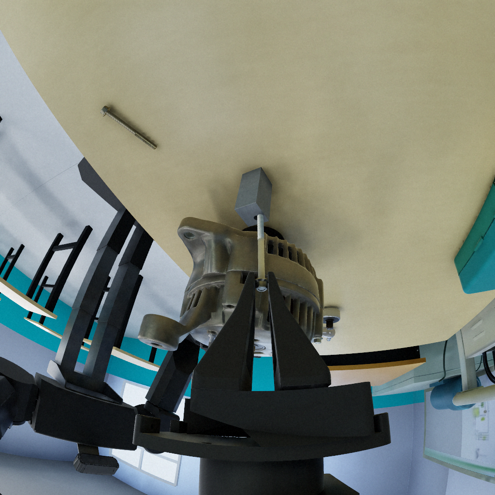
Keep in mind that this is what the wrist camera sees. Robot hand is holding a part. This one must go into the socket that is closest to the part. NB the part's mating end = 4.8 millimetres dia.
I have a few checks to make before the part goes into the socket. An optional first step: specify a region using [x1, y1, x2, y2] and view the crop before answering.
[210, 160, 310, 260]
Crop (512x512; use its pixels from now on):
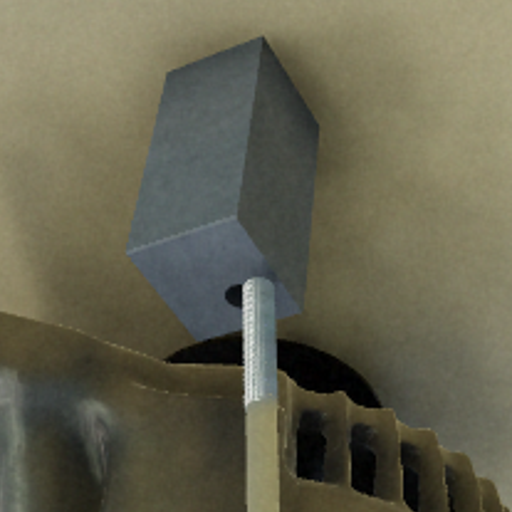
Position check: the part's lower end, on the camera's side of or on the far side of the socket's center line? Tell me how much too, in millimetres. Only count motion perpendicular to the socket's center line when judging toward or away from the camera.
camera's side, 5.4 mm
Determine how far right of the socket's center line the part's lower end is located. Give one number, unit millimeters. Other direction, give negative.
2.3
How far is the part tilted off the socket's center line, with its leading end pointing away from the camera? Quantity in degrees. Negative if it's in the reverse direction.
1
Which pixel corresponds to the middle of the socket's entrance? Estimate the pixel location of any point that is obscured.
x=242, y=296
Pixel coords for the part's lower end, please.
x=258, y=285
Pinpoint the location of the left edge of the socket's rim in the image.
x=224, y=294
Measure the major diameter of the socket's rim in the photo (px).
35 px
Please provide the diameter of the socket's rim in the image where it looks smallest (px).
24 px
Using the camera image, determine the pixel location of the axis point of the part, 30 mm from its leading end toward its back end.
x=261, y=441
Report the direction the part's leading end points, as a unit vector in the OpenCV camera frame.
[0.02, -0.80, 0.60]
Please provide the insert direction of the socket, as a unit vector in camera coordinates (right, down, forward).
[0.12, -0.80, 0.59]
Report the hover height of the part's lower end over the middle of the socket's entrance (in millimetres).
2.2 mm
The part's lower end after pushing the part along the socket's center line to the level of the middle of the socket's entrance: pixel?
x=259, y=274
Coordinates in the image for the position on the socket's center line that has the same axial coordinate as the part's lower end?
x=240, y=306
